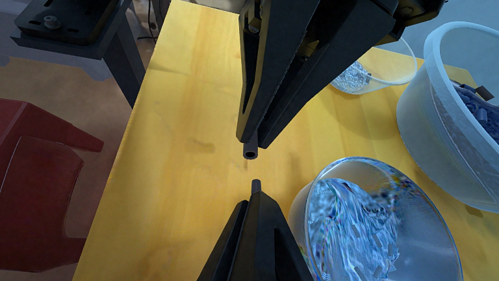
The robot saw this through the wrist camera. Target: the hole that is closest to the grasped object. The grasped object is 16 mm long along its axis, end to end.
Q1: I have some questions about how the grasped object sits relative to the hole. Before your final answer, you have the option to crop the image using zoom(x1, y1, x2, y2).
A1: zoom(210, 140, 310, 240)
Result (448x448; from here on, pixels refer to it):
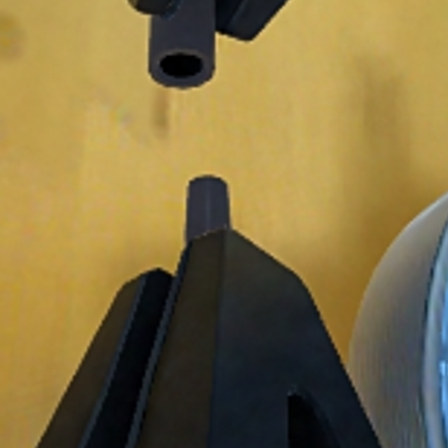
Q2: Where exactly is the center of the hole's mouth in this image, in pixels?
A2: (181, 68)
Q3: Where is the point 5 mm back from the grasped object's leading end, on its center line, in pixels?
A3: (208, 226)
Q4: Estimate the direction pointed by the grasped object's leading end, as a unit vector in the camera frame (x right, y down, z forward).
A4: [0.01, -0.70, 0.72]
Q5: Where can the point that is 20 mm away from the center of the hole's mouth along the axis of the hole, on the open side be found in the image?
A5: (176, 215)
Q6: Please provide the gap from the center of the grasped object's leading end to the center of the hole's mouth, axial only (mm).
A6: 16
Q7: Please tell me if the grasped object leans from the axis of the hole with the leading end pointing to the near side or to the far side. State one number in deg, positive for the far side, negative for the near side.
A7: +4
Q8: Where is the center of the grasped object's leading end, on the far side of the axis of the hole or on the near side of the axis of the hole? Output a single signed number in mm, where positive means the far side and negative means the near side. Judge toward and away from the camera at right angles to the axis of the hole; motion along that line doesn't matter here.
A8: 0
